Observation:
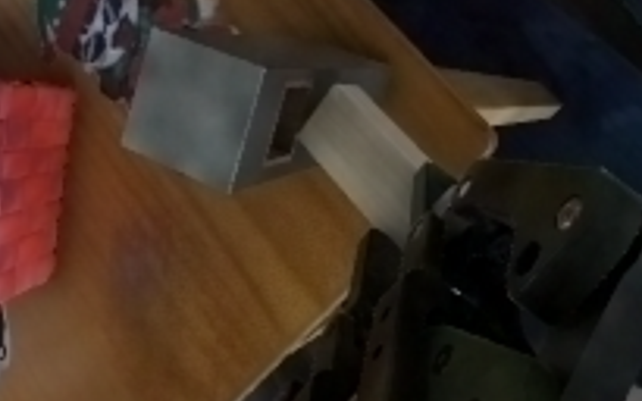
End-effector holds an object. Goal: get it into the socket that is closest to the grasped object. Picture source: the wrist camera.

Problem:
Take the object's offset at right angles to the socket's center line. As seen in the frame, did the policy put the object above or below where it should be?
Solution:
Above

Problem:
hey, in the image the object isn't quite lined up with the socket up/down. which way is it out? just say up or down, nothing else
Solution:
up

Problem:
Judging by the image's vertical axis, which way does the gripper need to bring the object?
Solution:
Down

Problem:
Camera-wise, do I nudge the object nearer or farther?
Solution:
nearer

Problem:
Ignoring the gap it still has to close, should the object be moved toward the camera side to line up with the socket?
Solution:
Yes

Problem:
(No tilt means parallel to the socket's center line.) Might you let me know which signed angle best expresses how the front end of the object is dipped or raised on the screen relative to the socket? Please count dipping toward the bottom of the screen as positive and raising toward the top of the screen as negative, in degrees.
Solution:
-23°
